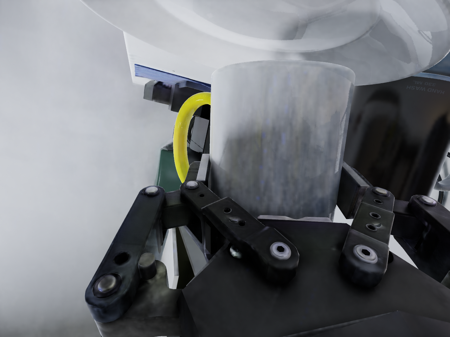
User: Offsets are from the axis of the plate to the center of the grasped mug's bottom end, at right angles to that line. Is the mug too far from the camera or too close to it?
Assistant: Too close to the camera, by 4 mm.
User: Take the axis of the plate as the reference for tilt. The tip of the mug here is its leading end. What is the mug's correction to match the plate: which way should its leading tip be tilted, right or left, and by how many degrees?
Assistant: Right, 10.2 degrees
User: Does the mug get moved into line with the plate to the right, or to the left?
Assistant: left
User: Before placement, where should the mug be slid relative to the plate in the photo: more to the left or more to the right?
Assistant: It should be slid more to the left.
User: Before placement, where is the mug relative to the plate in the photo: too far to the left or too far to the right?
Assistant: It's too far to the right.
